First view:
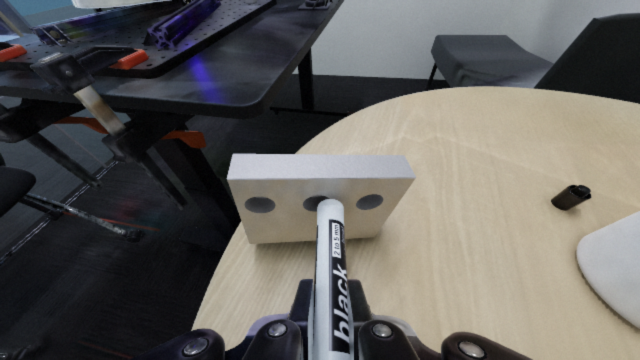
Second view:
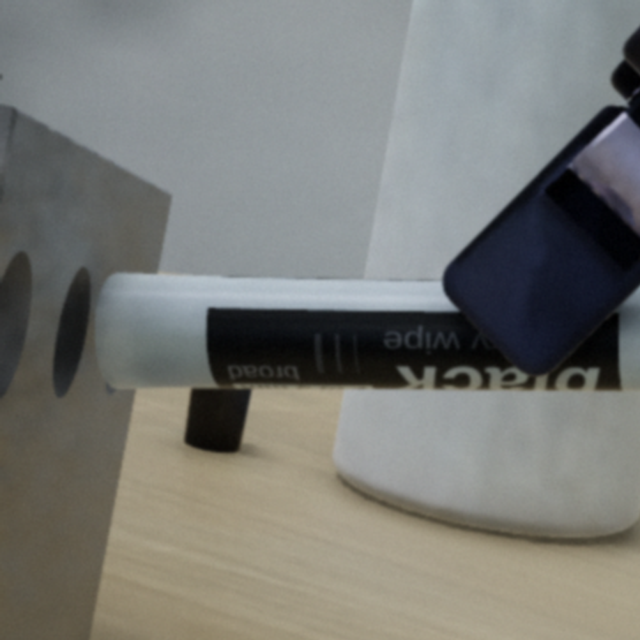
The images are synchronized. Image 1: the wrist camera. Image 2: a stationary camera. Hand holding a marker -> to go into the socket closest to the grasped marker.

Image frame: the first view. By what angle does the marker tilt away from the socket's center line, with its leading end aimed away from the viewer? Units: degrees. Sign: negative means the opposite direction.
11.7

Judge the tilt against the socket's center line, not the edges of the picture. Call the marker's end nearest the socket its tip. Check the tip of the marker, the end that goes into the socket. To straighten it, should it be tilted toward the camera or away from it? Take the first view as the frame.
Toward the camera

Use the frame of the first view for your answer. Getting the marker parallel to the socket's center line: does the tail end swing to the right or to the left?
Right
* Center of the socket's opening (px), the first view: (317, 203)
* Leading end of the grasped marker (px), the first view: (330, 207)
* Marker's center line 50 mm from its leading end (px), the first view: (330, 278)
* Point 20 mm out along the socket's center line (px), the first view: (320, 229)
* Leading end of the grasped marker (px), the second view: (114, 331)
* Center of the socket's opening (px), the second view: (72, 332)
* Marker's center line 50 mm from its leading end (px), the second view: (422, 334)
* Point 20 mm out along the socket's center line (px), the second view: (200, 357)
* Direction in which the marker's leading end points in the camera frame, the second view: [-0.99, -0.02, 0.13]
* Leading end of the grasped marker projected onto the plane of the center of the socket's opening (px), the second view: (85, 325)
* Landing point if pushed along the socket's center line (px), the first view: (329, 202)

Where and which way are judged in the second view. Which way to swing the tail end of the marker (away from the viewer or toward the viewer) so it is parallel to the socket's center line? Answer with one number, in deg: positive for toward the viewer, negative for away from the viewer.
-9.6

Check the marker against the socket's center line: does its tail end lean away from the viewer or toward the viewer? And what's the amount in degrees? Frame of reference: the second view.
Toward, 9.6 degrees
